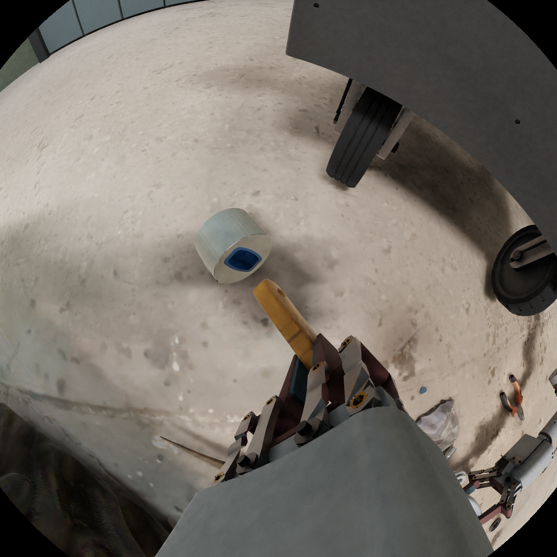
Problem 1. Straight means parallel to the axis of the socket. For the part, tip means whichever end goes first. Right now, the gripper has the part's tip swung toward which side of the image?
Right
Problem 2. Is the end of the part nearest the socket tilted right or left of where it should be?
right
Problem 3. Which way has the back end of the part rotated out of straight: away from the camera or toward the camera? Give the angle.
Toward the camera, 10°
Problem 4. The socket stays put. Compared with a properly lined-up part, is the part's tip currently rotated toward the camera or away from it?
The tip is rotated 10° away from the camera.
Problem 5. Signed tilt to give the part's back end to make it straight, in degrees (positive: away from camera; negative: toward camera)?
+10°
